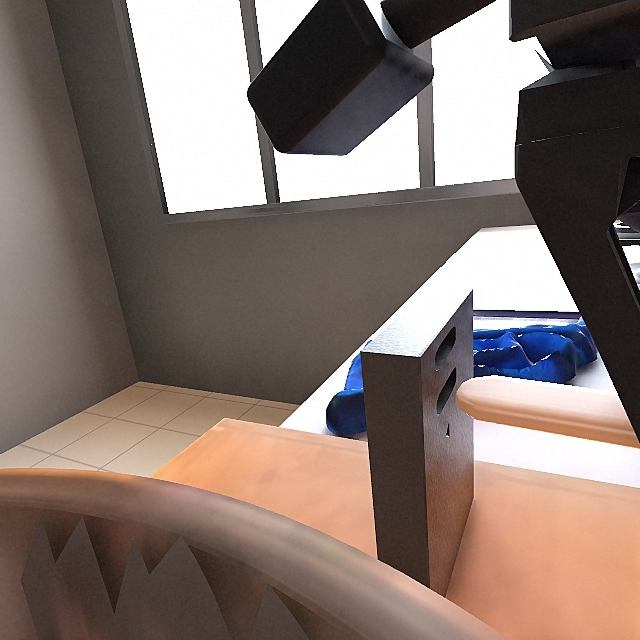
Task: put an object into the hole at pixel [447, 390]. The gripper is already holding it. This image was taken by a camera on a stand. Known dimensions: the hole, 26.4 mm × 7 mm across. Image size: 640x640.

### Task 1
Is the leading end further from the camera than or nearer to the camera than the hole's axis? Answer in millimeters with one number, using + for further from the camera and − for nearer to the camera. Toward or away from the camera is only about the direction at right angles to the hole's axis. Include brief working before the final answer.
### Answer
Leading end at (459, 392), hole at (447, 390)
Gap along the axis ≈ 2.8 mm
Pushed straight in, it lands at (450, 391)
Its miss has a component of 3.7 px further from the camera
Scale that way ≈ 0.67 px/mm
Offset = 3.7 / 0.67 = 5.5 mm
Answer: 5.5
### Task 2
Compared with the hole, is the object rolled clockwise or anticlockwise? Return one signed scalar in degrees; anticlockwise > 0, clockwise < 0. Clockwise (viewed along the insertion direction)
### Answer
-2
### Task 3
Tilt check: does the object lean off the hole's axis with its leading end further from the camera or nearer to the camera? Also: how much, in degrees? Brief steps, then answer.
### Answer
If it were straight, the object would be seen about 80° from end-on
It's seen about 76° from end-on
Its tail end leans 80 - 76 = 4° nearer to the camera, so its leading end points further from the camera
Answer: Further, 4°
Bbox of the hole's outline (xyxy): [436, 367, 456, 416]
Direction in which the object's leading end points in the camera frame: [-0.84, -0.04, 0.55]
